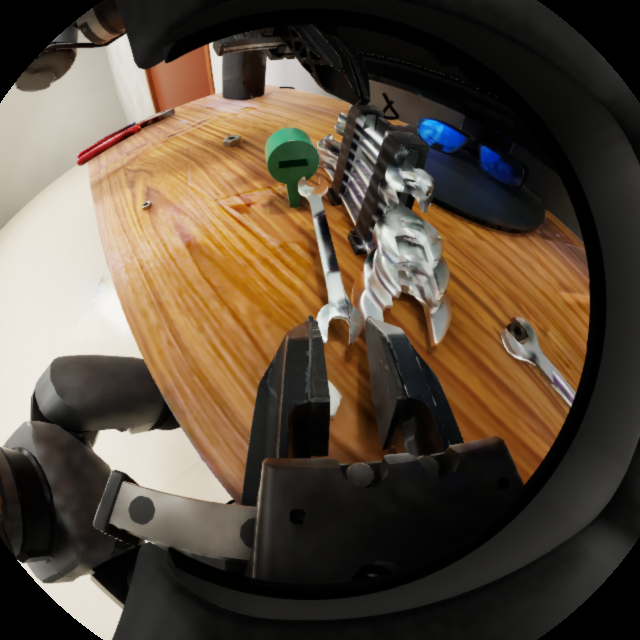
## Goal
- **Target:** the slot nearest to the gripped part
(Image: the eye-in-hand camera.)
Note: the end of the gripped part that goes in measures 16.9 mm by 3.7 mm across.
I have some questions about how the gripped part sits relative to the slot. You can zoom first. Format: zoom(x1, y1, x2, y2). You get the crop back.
zoom(240, 140, 380, 280)
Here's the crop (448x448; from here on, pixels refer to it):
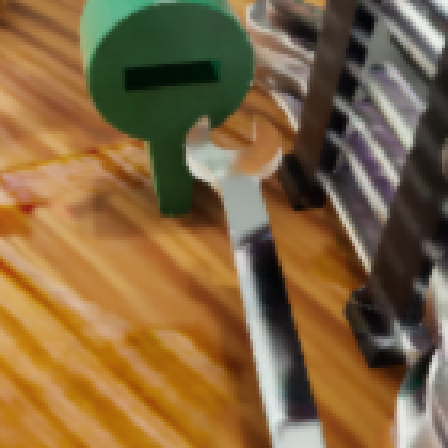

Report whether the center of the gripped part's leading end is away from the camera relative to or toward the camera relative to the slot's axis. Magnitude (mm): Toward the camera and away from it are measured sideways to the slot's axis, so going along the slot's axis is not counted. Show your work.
Leading end at [228, 121], slot at [172, 75]
Gap along the axis ≈ 12.2 mm
Pushed straight in, it lands at [216, 92]
Its miss has a component of 30.7 px away from the camera
Scale that way ≈ 4.34 px/mm
Offset = 30.7 / 4.34 = 7.1 mm
Final answer: away, 7.1 mm

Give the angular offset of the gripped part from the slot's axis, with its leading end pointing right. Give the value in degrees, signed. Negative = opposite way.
6

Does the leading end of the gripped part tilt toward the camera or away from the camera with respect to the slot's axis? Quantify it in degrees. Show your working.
If it were straight, the gripped part would be seen about 32° from end-on
It's seen about 40° from end-on
Its back end leans 40 - 32 = 8° away from the camera, so its leading end points toward the camera
Final answer: toward, 8°

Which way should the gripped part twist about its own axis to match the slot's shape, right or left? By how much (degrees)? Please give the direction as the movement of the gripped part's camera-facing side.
right, 3°
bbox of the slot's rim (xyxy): [123, 59, 220, 91]
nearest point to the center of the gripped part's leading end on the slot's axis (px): [182, 104]
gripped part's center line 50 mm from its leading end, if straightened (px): [296, 295]
